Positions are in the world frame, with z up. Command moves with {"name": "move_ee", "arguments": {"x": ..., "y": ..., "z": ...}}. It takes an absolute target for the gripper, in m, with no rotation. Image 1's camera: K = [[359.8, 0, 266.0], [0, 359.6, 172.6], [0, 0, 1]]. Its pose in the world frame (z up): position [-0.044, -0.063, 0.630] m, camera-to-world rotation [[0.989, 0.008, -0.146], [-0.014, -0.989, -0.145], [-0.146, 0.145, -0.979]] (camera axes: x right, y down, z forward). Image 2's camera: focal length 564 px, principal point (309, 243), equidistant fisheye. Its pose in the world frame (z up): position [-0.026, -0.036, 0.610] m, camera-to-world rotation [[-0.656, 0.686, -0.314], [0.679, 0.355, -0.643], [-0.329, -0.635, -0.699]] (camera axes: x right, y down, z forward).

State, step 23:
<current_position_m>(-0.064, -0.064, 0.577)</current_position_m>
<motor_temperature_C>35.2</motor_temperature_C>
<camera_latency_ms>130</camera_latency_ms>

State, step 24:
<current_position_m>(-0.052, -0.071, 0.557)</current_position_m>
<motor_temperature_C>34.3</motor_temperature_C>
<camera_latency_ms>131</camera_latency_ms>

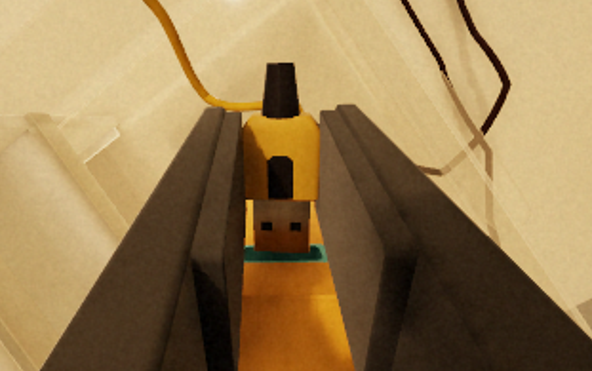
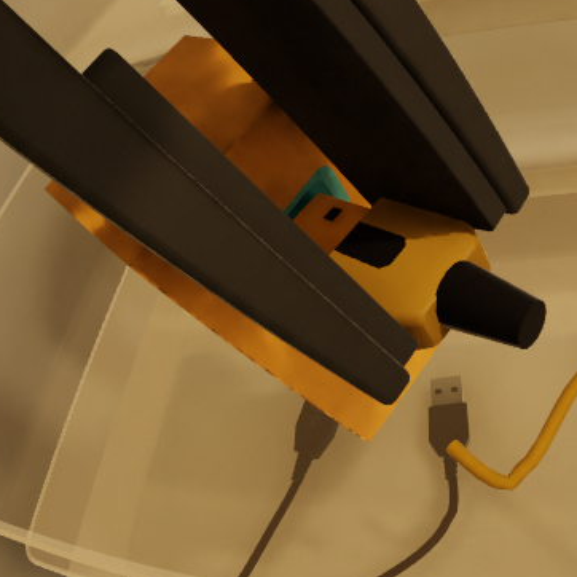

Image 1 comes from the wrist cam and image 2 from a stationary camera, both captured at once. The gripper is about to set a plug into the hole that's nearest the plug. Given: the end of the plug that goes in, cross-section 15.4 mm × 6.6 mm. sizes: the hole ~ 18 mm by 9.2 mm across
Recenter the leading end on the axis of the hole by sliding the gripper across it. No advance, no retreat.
{"name": "move_ee", "arguments": {"x": -0.052, "y": -0.071, "z": 0.554}}
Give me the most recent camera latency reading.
131 ms
